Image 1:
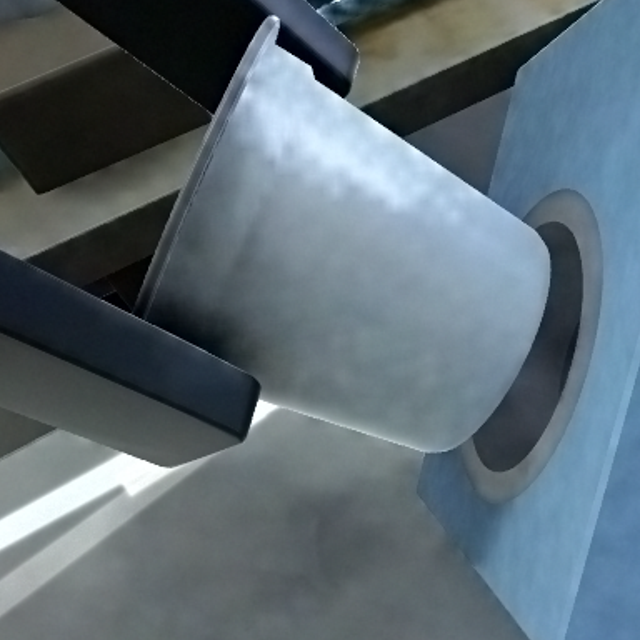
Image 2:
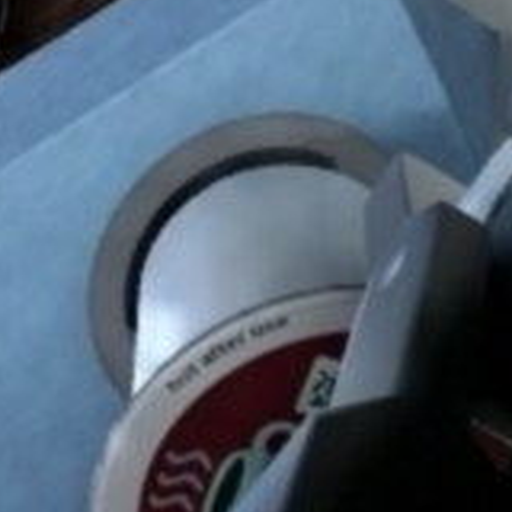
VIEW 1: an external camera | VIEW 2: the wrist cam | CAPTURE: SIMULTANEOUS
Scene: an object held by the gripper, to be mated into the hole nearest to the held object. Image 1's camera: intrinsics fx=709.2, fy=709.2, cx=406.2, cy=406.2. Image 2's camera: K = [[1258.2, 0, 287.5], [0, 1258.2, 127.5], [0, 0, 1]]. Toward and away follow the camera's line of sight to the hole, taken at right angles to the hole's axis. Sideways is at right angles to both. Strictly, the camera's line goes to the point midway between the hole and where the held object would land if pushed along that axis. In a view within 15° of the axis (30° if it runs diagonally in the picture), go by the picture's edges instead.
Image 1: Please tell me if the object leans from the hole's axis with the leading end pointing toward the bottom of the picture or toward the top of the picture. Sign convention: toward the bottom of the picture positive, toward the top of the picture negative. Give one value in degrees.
12
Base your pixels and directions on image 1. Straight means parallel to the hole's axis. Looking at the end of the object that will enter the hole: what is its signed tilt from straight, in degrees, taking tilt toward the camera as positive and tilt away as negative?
-3°
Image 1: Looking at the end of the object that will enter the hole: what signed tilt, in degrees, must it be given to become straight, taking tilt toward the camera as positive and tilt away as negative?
3°
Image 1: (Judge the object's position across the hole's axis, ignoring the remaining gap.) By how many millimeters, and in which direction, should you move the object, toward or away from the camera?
3 mm away from the camera
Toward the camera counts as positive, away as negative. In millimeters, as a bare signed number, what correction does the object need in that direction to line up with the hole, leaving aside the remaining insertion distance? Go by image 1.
-3
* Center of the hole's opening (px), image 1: x=517, y=347
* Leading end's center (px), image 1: x=480, y=344
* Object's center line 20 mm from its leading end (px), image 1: x=360, y=286
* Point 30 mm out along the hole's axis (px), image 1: x=329, y=303
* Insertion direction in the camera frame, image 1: [0.95, 0.20, 0.23]
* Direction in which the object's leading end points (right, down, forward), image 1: [0.87, 0.38, 0.30]
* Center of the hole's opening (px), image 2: x=265, y=284
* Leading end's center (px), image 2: x=279, y=286
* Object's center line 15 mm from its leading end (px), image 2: x=297, y=349
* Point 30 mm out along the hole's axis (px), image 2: x=354, y=396
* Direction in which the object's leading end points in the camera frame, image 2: [-0.15, -0.38, 0.91]
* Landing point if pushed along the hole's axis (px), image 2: x=260, y=264
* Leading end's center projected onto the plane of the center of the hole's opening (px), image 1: x=523, y=354
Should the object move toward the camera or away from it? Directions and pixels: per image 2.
away
